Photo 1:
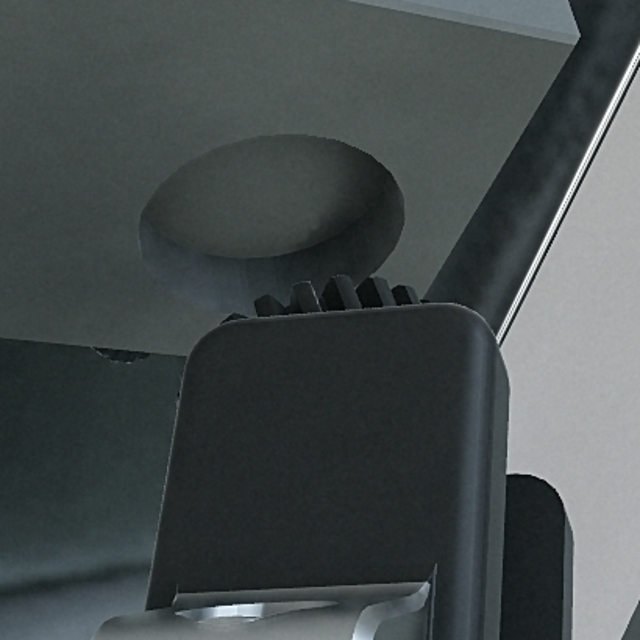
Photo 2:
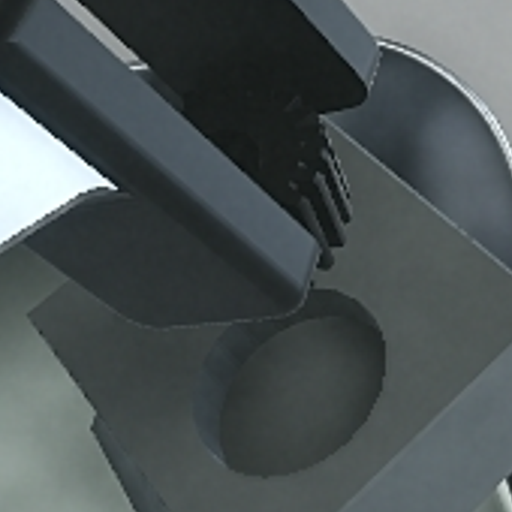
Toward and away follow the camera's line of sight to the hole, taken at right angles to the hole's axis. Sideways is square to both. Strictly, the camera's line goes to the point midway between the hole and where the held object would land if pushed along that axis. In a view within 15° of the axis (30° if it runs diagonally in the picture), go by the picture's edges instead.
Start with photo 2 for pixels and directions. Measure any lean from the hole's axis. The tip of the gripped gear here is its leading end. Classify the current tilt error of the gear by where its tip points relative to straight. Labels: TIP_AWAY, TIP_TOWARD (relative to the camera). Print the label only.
TIP_AWAY

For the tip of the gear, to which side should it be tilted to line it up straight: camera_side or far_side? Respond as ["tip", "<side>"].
["tip", "camera_side"]

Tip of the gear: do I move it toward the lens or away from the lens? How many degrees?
Toward the lens, 6°

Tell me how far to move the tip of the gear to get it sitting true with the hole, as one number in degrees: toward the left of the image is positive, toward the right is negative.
-5°

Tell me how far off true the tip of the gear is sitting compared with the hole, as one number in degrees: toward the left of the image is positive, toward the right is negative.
5°

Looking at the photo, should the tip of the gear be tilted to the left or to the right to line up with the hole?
To the right.

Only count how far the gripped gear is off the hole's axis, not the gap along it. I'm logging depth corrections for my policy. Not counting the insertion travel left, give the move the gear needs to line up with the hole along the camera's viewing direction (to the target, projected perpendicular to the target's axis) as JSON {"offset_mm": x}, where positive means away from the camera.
{"offset_mm": -2.6}

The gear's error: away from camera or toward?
Away from the camera.

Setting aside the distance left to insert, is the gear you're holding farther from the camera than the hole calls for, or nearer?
Farther

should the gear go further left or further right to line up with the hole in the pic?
further left
